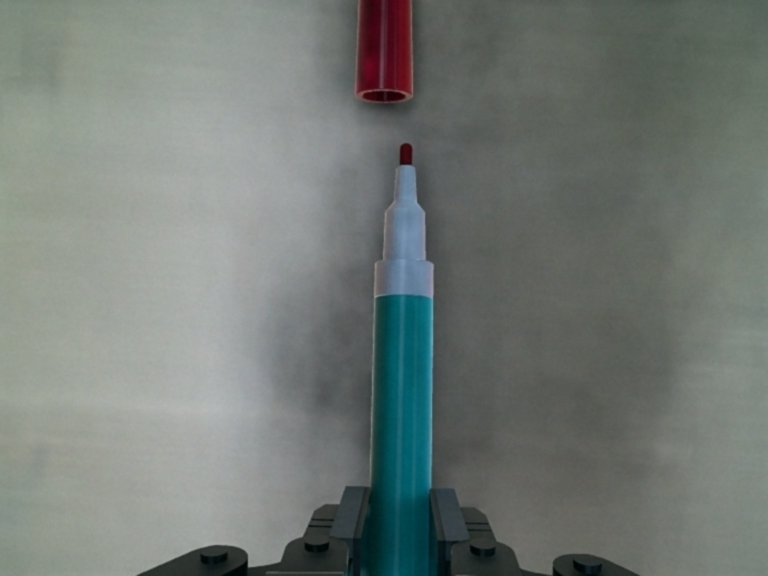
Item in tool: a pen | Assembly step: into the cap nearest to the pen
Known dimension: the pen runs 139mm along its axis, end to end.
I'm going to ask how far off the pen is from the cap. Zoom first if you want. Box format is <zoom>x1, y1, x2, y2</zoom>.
<zoom>310, 80, 540, 310</zoom>
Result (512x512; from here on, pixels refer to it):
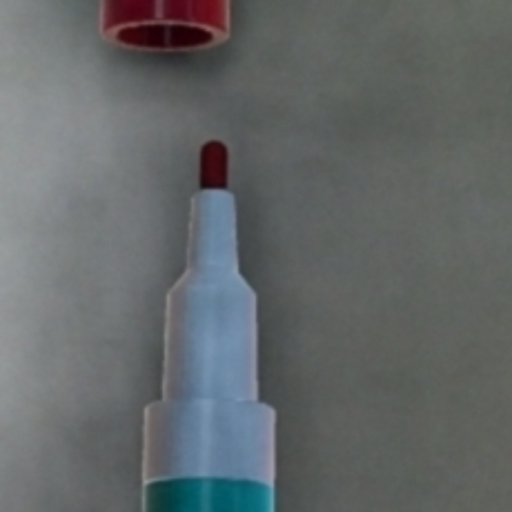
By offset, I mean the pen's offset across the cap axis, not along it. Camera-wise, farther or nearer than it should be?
Nearer
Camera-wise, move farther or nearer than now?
Farther
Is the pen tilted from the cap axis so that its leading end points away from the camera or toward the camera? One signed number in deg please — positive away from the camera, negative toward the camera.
12
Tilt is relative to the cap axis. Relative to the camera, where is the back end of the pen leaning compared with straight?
Toward the camera
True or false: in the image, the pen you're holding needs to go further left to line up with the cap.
True
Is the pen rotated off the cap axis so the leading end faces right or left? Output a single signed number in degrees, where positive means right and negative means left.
0
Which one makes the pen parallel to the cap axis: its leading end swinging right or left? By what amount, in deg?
0 degrees
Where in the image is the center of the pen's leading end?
x=214, y=141
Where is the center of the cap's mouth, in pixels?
x=164, y=36
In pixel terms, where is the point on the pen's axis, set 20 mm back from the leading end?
x=211, y=296
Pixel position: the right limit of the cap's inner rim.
x=212, y=36
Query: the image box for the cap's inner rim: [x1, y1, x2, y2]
[117, 24, 212, 47]
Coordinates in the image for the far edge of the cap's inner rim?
x=165, y=47
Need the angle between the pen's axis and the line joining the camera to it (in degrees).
69 degrees
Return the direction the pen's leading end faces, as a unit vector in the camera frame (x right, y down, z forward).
[0.02, -0.99, 0.14]
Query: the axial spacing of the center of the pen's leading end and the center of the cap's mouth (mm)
14.5 mm
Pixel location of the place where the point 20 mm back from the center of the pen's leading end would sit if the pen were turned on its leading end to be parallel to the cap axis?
x=211, y=301
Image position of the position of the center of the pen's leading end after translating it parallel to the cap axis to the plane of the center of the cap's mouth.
x=215, y=25
